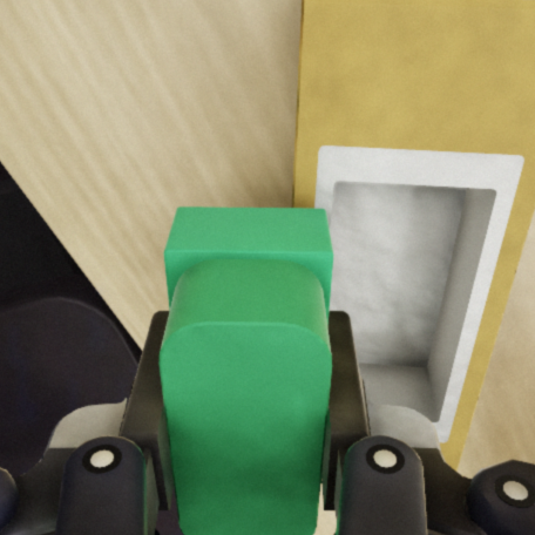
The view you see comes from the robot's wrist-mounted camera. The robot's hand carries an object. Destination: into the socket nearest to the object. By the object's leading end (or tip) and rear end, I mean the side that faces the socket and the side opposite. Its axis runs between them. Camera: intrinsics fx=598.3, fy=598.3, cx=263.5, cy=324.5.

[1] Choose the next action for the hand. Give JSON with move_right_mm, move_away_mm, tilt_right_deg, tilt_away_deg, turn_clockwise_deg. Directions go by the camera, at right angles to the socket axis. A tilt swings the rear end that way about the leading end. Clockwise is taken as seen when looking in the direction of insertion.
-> {"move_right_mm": 33.0, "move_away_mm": -1.8, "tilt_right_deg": -5, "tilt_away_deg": -2, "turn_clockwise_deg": 1}

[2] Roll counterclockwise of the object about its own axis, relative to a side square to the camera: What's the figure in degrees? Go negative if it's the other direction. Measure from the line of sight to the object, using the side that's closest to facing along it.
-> +2
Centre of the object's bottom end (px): (252, 330)
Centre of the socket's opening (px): (392, 316)
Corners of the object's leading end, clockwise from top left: (175, 206), (326, 208), (310, 425), (194, 424)
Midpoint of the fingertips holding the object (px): (250, 346)
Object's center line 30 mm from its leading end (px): (248, 421)
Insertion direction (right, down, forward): [0.09, -0.56, 0.82]
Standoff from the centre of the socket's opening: 4.4 mm
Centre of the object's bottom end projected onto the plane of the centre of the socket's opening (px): (253, 319)
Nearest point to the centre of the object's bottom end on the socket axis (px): (394, 327)
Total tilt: 5°
